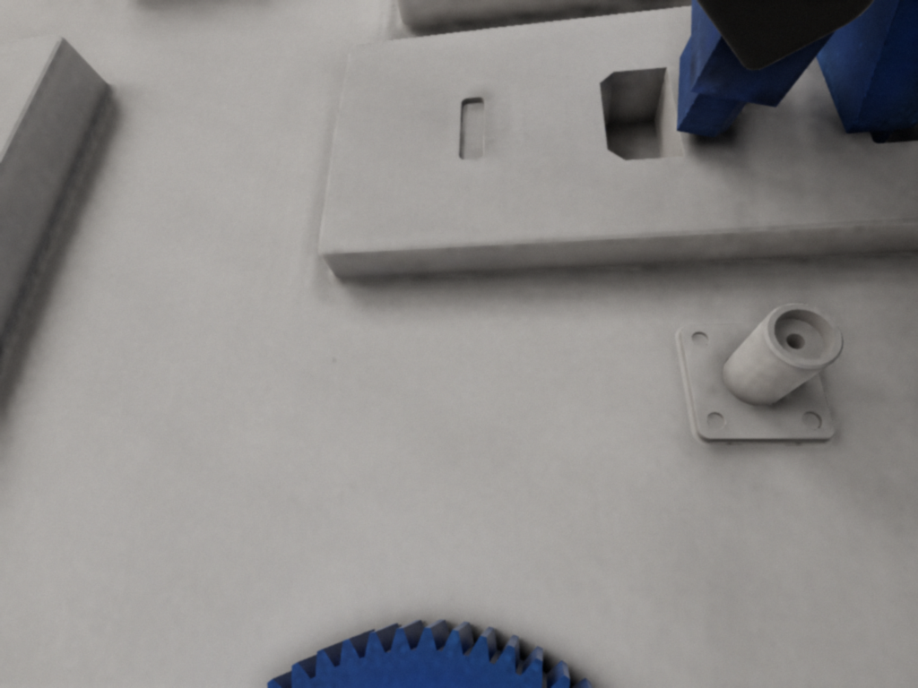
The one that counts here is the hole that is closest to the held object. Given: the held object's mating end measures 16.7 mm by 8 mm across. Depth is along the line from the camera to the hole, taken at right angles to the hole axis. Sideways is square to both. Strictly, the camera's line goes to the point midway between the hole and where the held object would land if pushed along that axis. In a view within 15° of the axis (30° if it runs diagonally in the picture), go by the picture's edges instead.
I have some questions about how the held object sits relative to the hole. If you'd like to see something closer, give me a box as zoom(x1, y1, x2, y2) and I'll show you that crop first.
zoom(548, 0, 918, 370)
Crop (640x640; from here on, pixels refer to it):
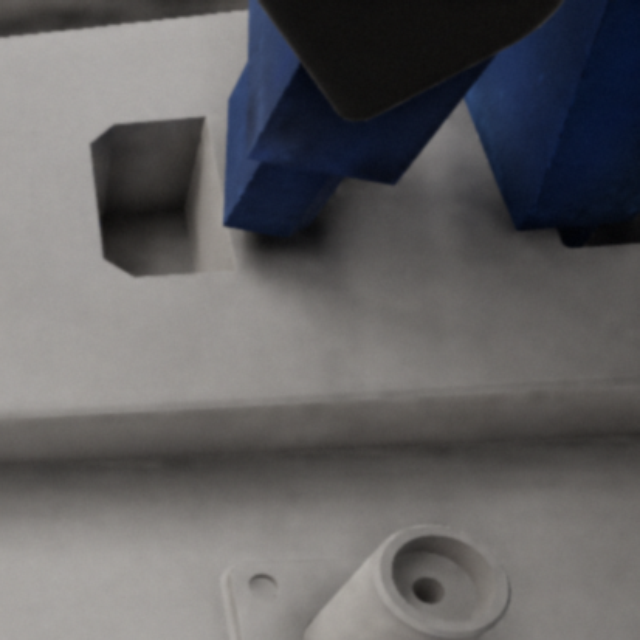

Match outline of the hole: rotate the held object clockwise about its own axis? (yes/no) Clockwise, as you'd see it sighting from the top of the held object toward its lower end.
No

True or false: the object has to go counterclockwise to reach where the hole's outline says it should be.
True.

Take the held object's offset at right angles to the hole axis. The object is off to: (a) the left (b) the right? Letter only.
b

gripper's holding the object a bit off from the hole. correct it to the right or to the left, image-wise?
to the left

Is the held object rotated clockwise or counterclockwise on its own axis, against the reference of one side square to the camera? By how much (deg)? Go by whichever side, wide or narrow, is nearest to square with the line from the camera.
21 degrees counterclockwise

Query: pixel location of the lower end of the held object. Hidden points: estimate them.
[267, 168]

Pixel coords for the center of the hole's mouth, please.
[158, 194]

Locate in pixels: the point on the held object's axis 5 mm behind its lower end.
[295, 121]

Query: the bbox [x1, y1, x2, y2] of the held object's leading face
[223, 100, 309, 236]

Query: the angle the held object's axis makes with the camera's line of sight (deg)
54

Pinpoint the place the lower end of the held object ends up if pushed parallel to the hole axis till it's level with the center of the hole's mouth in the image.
[260, 188]

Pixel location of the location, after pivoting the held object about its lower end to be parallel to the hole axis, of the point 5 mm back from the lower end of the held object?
[283, 120]
